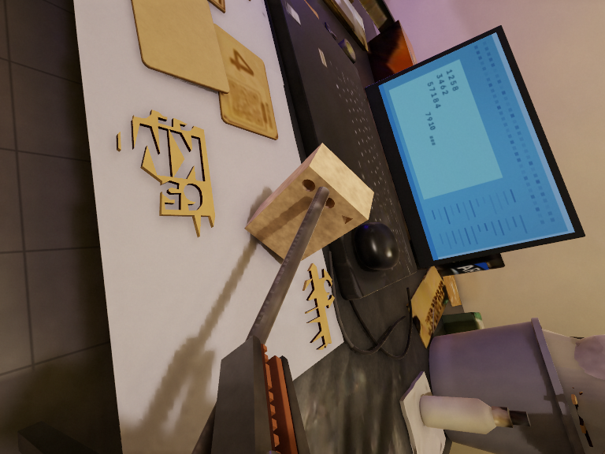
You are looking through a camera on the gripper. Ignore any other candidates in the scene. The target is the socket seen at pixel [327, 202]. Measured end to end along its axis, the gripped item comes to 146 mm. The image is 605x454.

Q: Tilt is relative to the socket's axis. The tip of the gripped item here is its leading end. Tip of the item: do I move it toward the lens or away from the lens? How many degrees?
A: Away from the lens, 8°
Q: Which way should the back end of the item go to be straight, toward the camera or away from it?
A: Toward the camera, by 8°.
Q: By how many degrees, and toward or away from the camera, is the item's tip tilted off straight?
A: 8 degrees, toward the camera.
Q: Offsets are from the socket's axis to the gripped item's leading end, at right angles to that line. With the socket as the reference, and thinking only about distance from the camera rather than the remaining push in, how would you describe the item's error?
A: Closer to the camera than the target
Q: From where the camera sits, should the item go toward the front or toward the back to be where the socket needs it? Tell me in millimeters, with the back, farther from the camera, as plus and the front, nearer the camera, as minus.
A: +10.2 mm
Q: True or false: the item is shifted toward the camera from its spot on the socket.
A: True
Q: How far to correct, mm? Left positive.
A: -5.2 mm
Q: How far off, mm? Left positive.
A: 5.2 mm
